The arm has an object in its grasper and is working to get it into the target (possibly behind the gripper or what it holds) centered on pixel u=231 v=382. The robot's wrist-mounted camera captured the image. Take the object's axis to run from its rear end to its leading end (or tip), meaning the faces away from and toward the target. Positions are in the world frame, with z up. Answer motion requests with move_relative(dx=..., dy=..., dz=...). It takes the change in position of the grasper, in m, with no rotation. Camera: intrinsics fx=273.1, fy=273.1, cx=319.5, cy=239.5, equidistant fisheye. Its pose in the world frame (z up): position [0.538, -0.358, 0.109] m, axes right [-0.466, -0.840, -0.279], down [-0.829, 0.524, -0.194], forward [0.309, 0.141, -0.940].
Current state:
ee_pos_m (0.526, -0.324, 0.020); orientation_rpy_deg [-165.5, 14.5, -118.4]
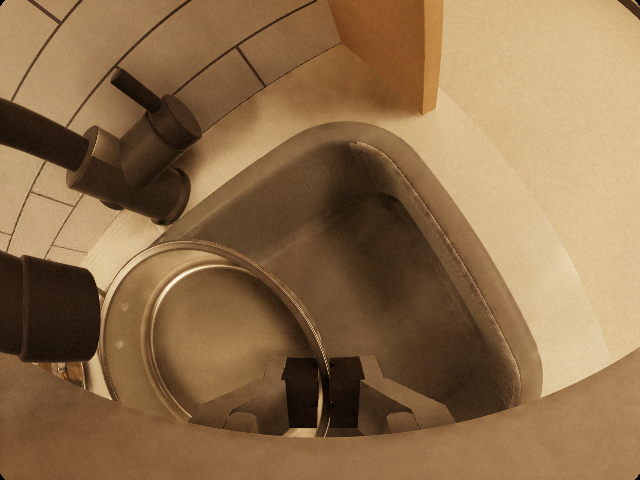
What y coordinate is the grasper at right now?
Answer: -0.324
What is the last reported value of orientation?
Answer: [-165.5, 14.5, -118.4]
